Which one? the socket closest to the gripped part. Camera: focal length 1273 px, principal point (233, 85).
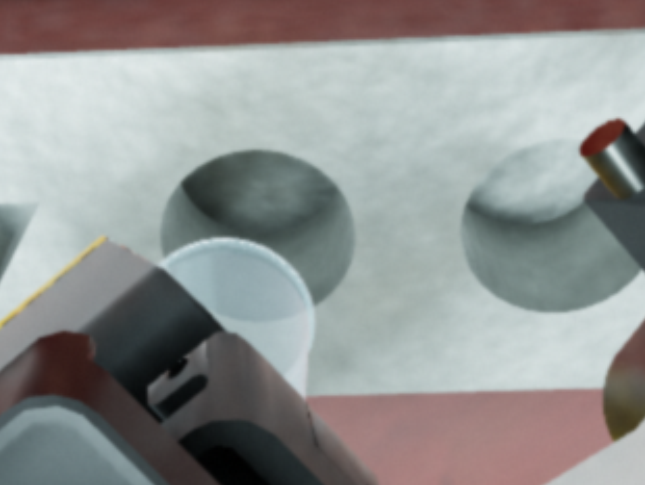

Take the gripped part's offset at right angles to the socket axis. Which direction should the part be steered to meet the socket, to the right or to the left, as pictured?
It should be steered to the right.

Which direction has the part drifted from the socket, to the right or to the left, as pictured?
It has drifted to the left.

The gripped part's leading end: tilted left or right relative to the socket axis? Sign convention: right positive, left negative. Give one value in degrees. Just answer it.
0

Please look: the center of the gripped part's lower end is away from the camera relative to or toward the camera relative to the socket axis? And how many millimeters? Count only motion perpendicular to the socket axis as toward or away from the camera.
away, 14 mm

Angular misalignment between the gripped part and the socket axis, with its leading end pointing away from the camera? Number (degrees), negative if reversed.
8
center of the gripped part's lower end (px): (224, 321)
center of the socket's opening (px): (257, 238)
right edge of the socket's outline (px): (355, 243)
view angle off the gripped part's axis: 25°
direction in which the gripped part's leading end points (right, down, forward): [0.03, -0.24, 0.97]
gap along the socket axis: 5 mm
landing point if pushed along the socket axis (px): (225, 305)
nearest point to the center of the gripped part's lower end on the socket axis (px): (257, 252)
